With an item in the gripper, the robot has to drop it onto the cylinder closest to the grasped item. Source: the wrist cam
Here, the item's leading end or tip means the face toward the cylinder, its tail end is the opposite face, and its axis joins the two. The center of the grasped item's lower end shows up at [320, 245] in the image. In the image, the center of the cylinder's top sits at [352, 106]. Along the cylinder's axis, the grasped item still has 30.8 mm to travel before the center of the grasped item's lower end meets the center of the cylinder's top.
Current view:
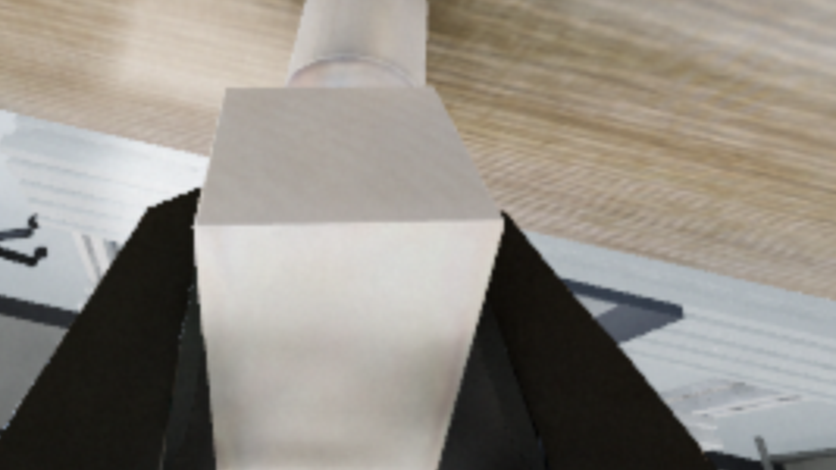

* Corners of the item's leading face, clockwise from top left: [224, 81], [434, 84], [388, 361], [236, 364]
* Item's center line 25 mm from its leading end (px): [330, 388]
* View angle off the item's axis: 45 deg
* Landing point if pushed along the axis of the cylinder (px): [342, 103]

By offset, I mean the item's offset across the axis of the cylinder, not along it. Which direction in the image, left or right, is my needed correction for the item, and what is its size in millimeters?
Right, 2.0 mm

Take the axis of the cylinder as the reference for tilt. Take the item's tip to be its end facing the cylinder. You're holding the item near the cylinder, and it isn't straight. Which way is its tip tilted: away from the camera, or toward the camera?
away
